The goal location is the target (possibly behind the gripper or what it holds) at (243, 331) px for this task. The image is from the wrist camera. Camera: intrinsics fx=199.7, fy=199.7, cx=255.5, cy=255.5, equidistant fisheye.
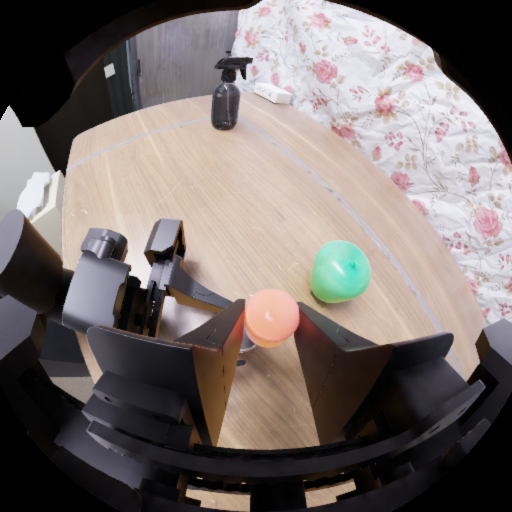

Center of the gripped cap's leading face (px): (268, 324)
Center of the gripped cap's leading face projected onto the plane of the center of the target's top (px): (264, 327)
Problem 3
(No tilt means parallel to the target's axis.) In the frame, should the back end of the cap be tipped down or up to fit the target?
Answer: down
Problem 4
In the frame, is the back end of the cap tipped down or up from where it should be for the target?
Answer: up
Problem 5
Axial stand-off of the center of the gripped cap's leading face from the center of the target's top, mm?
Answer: Unclear from nearly end-on: about 8 to 21 mm. A look from the side would settle it.
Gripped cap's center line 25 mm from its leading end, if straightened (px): (279, 316)
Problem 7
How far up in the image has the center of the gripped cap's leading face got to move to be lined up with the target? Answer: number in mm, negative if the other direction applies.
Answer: -2.9
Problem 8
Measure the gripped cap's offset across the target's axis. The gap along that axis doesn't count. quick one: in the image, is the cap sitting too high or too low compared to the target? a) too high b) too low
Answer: a
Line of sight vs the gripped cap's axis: 13 degrees
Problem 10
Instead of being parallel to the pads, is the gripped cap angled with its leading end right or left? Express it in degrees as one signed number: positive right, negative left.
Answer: 1
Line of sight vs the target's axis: 9 degrees
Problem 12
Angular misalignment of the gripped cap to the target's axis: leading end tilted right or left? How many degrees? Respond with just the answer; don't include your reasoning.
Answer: Right, 8 degrees
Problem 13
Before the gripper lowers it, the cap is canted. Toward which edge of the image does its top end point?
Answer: Left
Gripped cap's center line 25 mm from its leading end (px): (272, 313)
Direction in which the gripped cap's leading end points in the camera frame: [-0.03, 0.53, 0.85]
